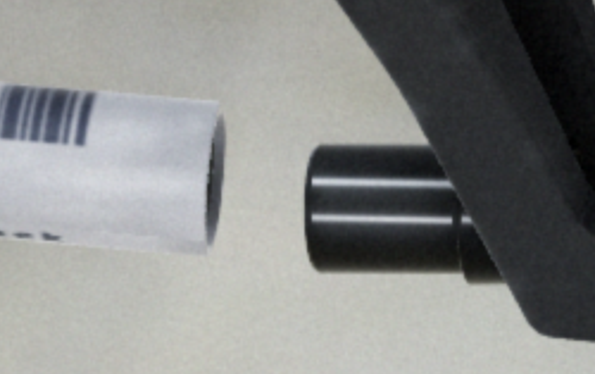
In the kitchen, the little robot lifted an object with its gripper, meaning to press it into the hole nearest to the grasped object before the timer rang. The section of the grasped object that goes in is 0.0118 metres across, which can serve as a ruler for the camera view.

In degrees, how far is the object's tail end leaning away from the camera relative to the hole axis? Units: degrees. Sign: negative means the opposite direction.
-4
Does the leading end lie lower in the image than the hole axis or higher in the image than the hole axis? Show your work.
Leading end at [314, 208], hole at [215, 179]
Gap along the axis ≈ 8.7 mm
Pushed straight in, it lands at [218, 199]
Its miss has a component of 19.8 px down in the image
Scale that way ≈ 11.07 px/mm
Offset = 19.8 / 11.07 = 1.8 mm
Answer: Lower
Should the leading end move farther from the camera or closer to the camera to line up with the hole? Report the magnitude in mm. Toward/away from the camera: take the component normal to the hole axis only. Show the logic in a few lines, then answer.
Leading end at [314, 208], hole at [215, 179]
Gap along the axis ≈ 8.7 mm
Pushed straight in, it lands at [218, 199]
Its miss has a component of 4.7 px farther from the camera
Scale that way ≈ 1.26 px/mm
Offset = 4.7 / 1.26 = 3.7 mm
Answer: 3.7 mm closer
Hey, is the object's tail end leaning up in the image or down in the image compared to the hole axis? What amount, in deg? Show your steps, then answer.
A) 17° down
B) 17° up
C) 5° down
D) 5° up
Leading end at [314, 208]
10 mm back along its center line: [423, 208]
If it were straight, that would be at [424, 218]
The difference has a component of 9.8 px up in the image
At about 11.09 px/mm, that's 9.8 / 11.09 = 0.9 mm
Its tail end leans asin(0.9 / 10) = 5° that way, so its leading end points down in the image
Answer: D
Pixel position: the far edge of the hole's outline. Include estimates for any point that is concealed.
[223, 180]
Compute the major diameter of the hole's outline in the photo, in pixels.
134
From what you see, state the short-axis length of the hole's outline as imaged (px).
15
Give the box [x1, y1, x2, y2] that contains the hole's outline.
[205, 113, 225, 246]
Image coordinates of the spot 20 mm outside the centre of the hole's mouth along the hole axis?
[436, 199]
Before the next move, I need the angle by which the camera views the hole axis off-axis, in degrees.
83
